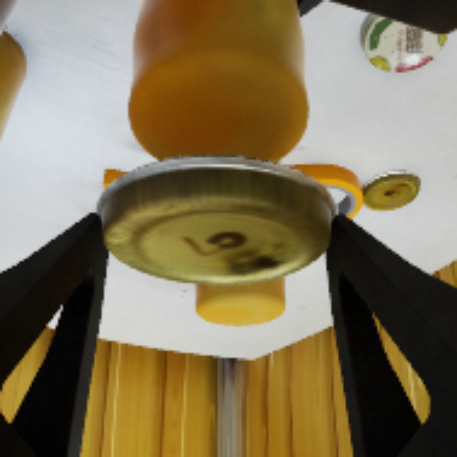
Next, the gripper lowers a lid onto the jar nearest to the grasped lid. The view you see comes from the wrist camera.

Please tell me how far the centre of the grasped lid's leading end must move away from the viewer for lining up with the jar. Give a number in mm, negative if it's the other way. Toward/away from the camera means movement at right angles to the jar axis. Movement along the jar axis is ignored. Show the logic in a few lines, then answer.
Leading end at (216, 217), jar at (218, 131)
Gap along the axis ≈ 26.3 mm
Pushed straight on, it lands at (216, 136)
Its miss has a component of 5.1 px away from the viewer
Scale that way ≈ 2.31 px/mm
Offset = 5.1 / 2.31 = 2.2 mm
Answer: -2.2

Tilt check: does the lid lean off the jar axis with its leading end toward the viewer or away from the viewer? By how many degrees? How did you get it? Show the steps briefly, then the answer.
Leading end at (216, 217)
10 mm back along its center line: (216, 254)
If it were straight, that would be at (216, 253)
The difference has a component of 1.3 px away from the viewer
At about 1.81 px/mm, that's 1.3 / 1.81 = 0.7 mm
Its back end leans asin(0.7 / 10) = 4° that way, so its leading end points toward the viewer
Answer: toward, 4°

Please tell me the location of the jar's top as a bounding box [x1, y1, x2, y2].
[133, 66, 303, 180]

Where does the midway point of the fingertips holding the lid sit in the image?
(216, 235)

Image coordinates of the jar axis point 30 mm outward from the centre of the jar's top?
(218, 225)

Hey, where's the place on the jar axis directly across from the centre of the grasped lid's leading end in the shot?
(218, 212)
